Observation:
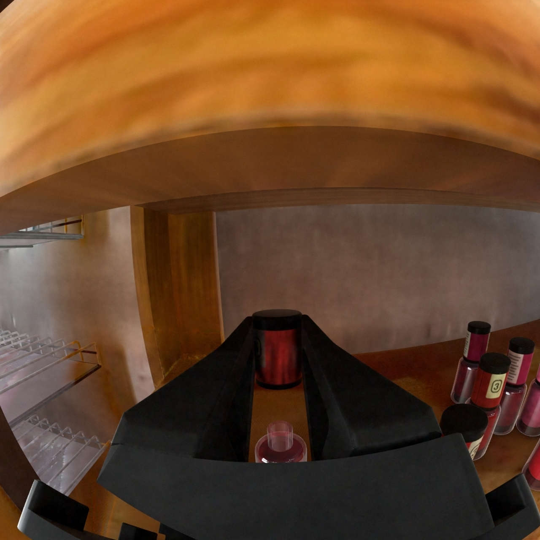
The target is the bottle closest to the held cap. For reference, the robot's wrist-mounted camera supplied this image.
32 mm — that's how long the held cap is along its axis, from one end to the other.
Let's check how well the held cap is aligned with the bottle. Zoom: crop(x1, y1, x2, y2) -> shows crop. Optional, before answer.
crop(140, 260, 360, 480)
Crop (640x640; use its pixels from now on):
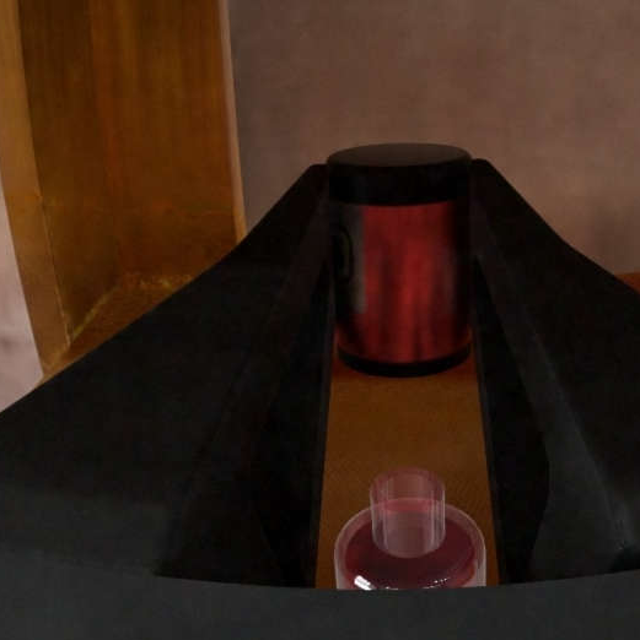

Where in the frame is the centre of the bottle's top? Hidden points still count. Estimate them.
[407, 489]

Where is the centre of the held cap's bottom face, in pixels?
[404, 348]

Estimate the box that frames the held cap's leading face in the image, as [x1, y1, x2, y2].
[335, 322, 472, 377]

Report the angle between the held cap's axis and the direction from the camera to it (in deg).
65

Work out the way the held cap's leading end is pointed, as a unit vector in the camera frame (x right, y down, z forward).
[0.03, 1.00, 0.01]

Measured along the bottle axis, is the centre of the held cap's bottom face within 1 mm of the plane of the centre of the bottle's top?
No

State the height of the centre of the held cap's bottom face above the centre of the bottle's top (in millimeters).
30.1

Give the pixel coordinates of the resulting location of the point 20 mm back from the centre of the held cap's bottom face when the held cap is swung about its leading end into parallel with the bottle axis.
[399, 233]

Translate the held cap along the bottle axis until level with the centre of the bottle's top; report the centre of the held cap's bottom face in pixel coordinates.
[410, 490]

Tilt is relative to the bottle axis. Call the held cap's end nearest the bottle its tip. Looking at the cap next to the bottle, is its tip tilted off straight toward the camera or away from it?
Its tip is tilted off toward the camera.

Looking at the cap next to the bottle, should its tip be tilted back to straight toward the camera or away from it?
Its tip should be tilted back away from the camera.

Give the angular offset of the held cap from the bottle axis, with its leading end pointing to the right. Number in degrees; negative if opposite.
-1

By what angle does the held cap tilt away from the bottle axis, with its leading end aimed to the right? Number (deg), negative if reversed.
-1
